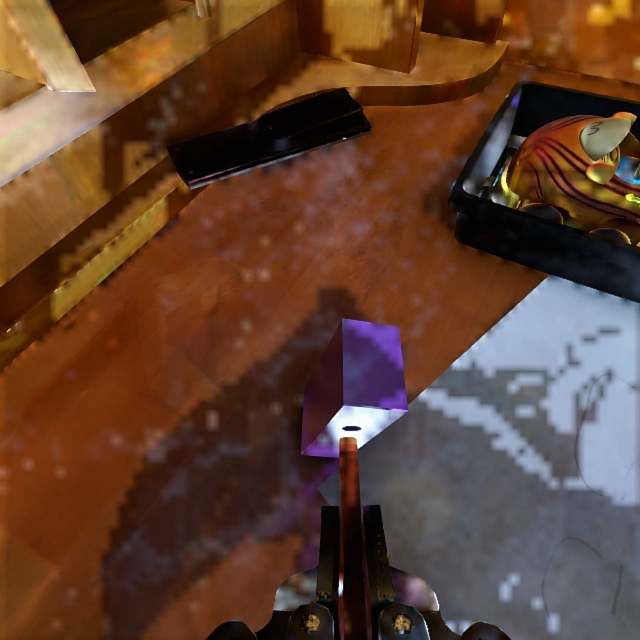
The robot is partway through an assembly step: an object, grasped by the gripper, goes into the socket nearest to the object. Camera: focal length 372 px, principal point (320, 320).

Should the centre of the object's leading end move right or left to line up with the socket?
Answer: right

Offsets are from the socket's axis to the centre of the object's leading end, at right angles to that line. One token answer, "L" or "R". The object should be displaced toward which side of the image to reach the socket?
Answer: R

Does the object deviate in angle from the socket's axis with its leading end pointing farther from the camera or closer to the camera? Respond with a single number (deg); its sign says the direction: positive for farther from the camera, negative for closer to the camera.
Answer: -1.0

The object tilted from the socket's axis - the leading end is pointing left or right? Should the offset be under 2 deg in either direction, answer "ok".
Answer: ok

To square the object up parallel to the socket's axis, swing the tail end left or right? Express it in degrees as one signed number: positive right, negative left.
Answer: -1.0

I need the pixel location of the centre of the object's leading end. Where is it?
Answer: (348, 438)

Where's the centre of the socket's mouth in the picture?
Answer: (351, 428)

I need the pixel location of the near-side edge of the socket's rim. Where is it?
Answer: (351, 425)

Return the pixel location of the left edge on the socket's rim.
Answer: (341, 428)

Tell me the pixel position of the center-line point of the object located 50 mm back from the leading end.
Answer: (353, 579)

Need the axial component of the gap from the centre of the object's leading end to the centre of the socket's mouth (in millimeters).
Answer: 4.5 mm

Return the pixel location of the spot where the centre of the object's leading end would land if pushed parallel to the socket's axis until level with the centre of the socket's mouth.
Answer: (347, 428)
